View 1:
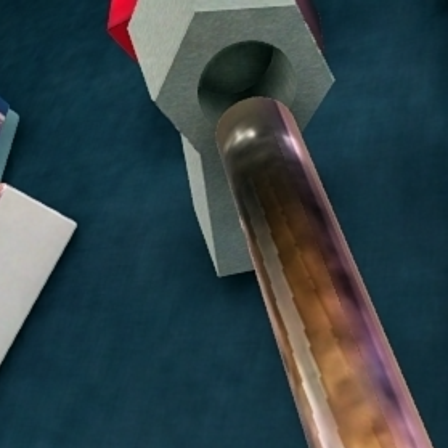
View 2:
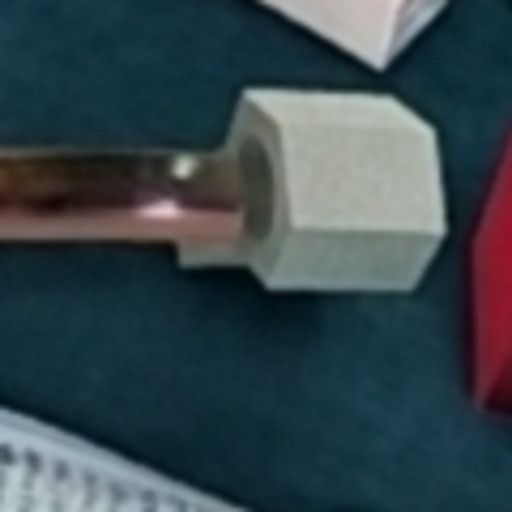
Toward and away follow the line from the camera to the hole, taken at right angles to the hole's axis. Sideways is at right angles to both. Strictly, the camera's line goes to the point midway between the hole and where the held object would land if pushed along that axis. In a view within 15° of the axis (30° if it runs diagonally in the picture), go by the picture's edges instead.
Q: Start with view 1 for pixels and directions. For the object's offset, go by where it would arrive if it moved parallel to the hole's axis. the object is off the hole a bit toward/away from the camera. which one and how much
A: away, 11.0 mm
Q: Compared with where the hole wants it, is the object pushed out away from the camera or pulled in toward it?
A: Pushed out
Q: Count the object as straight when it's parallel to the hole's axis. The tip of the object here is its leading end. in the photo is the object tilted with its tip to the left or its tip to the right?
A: right
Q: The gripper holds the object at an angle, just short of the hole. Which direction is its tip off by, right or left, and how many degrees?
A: Right, 4 degrees
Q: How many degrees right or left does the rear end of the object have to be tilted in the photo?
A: 4° right.
